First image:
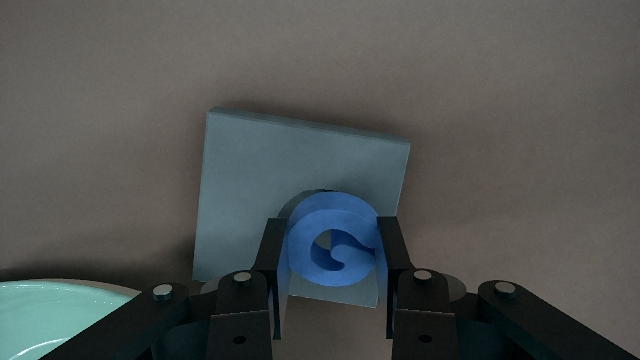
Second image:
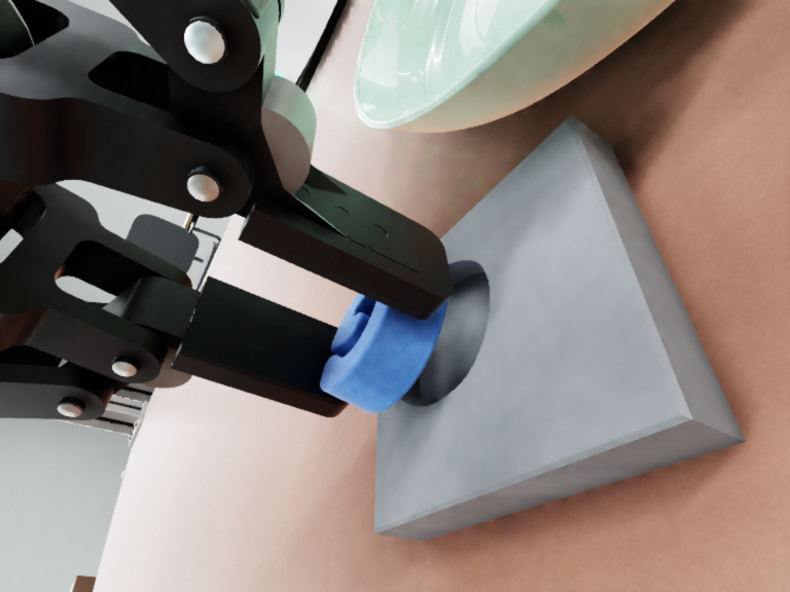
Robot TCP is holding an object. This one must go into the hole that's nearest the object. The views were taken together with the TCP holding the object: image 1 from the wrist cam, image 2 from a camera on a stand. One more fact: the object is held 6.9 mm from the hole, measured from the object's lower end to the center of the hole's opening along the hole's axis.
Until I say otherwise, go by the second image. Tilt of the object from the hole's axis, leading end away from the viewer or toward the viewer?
toward

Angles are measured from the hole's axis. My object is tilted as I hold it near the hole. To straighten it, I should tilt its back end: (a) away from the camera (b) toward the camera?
b

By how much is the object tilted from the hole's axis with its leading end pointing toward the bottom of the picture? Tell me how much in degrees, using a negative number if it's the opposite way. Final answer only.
7.3

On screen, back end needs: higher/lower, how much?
Lower, 7.3°

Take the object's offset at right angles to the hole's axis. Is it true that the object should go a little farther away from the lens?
Yes

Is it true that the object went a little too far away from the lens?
No

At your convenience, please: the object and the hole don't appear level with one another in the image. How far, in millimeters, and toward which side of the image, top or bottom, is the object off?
Toward the bottom, 5.9 mm
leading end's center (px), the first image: [332, 228]
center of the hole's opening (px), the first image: [321, 232]
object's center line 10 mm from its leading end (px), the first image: [332, 245]
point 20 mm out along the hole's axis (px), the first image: [320, 256]
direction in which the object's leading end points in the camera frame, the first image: [0.02, -0.47, 0.88]
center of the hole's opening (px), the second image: [437, 332]
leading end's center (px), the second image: [404, 348]
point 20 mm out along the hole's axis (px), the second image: [361, 302]
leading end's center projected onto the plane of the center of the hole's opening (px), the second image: [429, 357]
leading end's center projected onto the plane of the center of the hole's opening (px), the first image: [332, 221]

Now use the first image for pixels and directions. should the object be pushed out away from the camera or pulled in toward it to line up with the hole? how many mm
pushed out away from the camera, 4.6 mm
